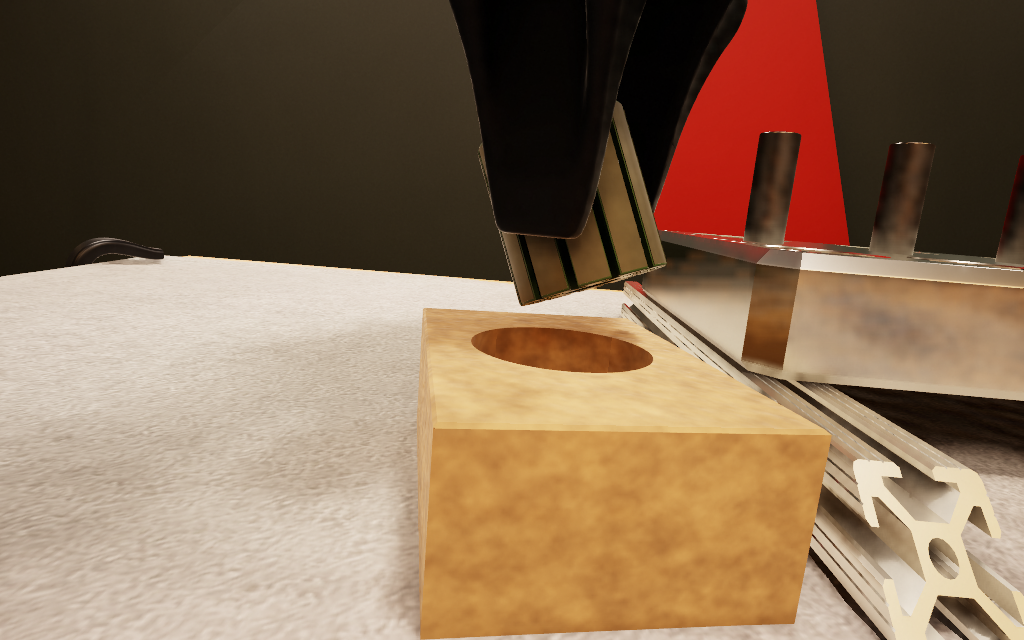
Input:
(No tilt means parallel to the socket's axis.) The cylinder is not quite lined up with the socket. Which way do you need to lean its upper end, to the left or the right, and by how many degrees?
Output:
To the right, 22°
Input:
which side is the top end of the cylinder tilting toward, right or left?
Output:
left
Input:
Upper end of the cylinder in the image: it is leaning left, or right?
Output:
left
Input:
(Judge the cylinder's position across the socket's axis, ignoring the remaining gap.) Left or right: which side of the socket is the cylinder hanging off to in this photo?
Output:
right
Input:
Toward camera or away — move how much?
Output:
14.6 mm toward the camera.
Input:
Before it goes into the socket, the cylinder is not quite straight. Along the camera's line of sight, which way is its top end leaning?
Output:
Away from the camera
